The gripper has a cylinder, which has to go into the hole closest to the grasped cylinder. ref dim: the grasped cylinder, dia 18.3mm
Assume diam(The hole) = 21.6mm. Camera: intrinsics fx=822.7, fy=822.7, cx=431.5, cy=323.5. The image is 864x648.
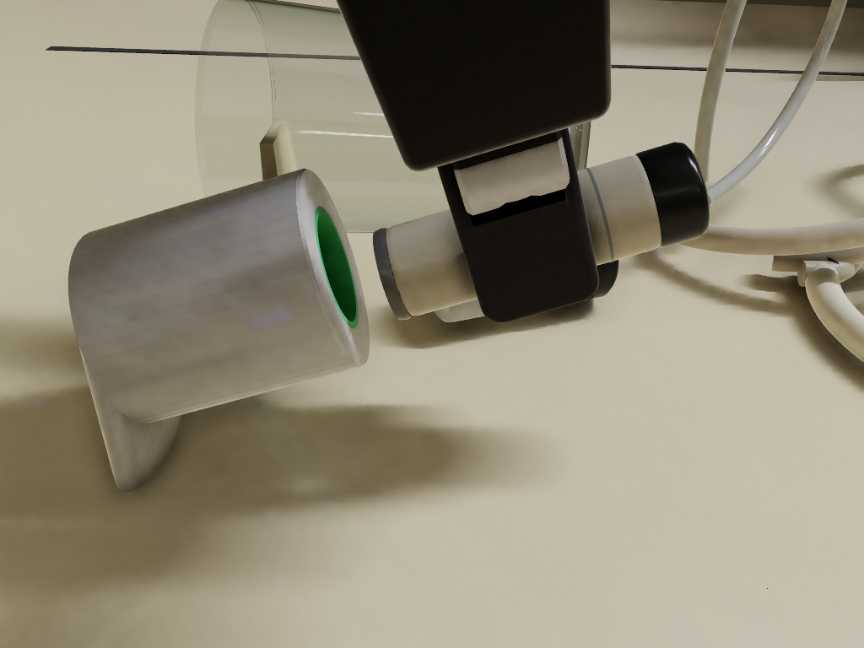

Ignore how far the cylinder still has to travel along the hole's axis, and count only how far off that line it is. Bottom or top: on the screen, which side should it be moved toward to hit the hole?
top

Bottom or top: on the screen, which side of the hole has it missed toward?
bottom

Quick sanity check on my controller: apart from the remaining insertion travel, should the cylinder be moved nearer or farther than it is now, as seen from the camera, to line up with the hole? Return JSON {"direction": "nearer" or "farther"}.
{"direction": "nearer"}

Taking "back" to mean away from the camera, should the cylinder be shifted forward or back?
forward
